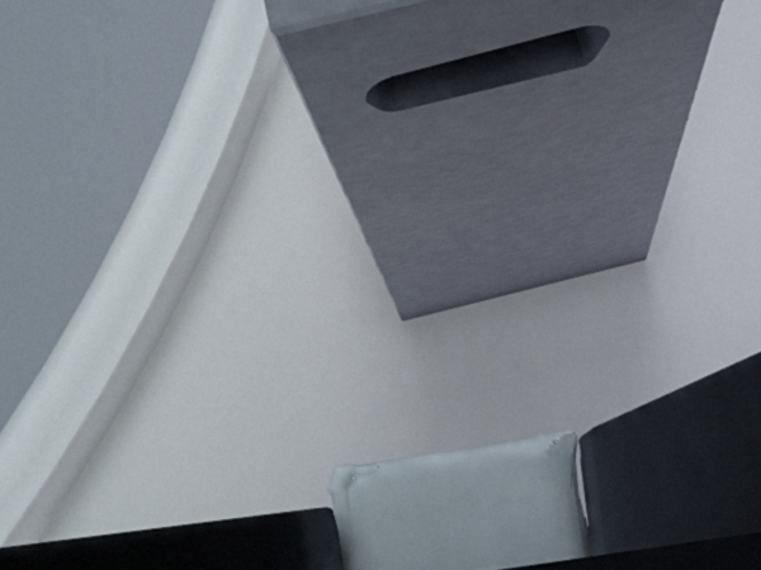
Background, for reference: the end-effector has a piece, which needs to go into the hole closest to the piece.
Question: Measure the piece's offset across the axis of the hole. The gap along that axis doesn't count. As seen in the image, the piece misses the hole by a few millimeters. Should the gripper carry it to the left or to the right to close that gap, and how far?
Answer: To the right, 11.9 mm
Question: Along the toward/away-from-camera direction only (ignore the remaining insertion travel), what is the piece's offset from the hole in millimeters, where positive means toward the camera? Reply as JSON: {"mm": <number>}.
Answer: {"mm": -2.4}
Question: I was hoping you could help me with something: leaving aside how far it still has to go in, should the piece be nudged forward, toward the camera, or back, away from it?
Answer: forward
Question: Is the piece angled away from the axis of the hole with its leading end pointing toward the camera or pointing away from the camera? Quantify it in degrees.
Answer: Away, 4 degrees
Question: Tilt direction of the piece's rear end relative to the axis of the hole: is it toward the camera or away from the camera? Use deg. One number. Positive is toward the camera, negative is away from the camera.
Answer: 4
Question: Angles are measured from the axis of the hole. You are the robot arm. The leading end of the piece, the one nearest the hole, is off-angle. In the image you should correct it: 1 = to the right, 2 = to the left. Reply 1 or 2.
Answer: 2
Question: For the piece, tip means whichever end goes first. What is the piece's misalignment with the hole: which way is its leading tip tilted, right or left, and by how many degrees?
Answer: Right, 6 degrees
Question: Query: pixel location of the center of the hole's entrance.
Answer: [488, 70]
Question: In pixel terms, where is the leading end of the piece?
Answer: [451, 445]
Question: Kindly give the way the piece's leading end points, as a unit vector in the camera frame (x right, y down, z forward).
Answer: [-0.13, -0.91, 0.40]
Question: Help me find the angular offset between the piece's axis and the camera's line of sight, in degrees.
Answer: 77 degrees
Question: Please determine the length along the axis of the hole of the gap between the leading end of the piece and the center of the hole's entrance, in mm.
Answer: 33.7 mm
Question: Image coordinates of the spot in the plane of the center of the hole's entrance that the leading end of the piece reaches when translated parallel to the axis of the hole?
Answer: [371, 110]
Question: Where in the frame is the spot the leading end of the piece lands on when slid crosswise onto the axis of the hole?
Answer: [581, 406]
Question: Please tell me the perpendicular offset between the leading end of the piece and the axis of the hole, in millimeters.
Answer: 12.2 mm
